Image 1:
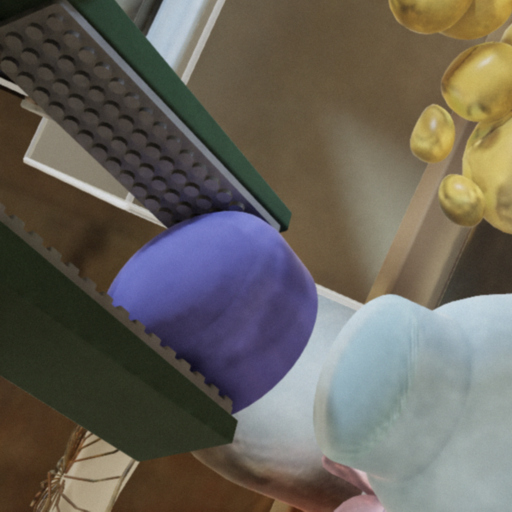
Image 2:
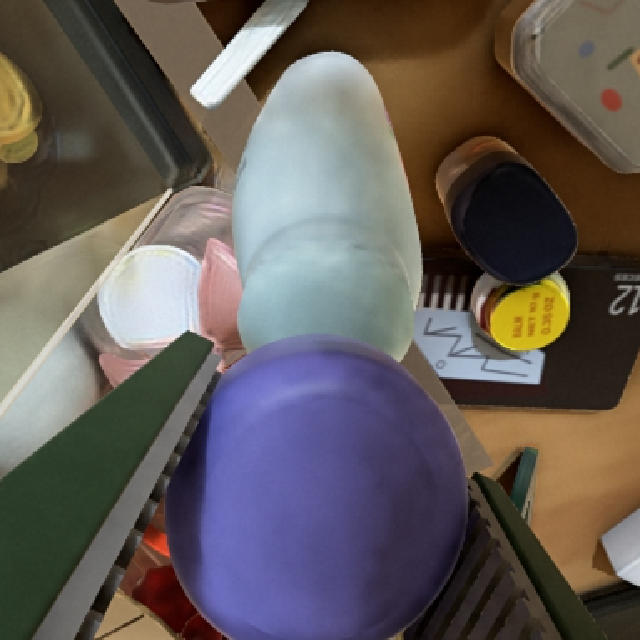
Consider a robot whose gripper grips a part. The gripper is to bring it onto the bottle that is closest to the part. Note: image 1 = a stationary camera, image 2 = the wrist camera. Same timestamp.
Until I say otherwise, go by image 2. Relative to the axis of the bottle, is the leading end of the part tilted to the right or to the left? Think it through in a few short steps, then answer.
Leading end at [315, 464]
10 mm back along its center line: [319, 493]
If it were straight, that would be at [312, 521]
The difference has a component of 5.0 px to the right
At about 6.97 px/mm, that's 5.0 / 6.97 = 0.7 mm
Its back end leans asin(0.7 / 10) = 4° that way, so its leading end points to the left
Answer: left
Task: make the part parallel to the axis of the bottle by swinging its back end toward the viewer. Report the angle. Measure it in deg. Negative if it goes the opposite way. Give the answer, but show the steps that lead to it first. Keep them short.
If it were straight, the part would be seen about 50° from end-on
It's seen about 23° from end-on
Its back end leans 50 - 23 = 27° toward the viewer, so its leading end points away from the viewer
Answer: -27
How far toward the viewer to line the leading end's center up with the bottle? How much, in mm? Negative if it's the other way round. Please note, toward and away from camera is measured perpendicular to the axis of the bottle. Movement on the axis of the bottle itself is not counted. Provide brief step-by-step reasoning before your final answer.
Image 2: leading end at [315, 464], bottle at [326, 325]
Image 1: leading end at [225, 334], bottle at [364, 376]
Let g be the gap along the axis, d the offset away from image 2's camera, and s the offset to the right in image 2
s ≈ -0.8 mm
In image 2 it looks 22.0 mm out along the axis: 0.59 g + 0.81 d = 22.0
In image 1 it looks 29.2 mm out along the axis: 0.86 g + 0.28 d - 0.44 s = 29.2
Solving: g = 32.4 mm, d = 3.6 mm
Answer: +3.6
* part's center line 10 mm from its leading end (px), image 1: [199, 305]
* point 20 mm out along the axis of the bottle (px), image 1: [287, 346]
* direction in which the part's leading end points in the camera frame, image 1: [0.39, 0.62, 0.68]
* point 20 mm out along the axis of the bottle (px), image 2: [323, 392]
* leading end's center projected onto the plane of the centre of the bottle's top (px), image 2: [322, 338]
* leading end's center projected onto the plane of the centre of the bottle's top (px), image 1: [354, 385]
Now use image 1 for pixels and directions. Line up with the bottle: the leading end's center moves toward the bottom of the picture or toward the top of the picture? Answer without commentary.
up
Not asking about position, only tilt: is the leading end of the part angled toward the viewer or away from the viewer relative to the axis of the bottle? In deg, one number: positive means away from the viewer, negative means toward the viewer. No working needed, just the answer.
+19
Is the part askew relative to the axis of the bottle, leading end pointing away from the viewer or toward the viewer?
away
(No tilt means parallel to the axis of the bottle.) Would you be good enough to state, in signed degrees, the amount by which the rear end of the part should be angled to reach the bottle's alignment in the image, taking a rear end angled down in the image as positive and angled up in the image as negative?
+20°
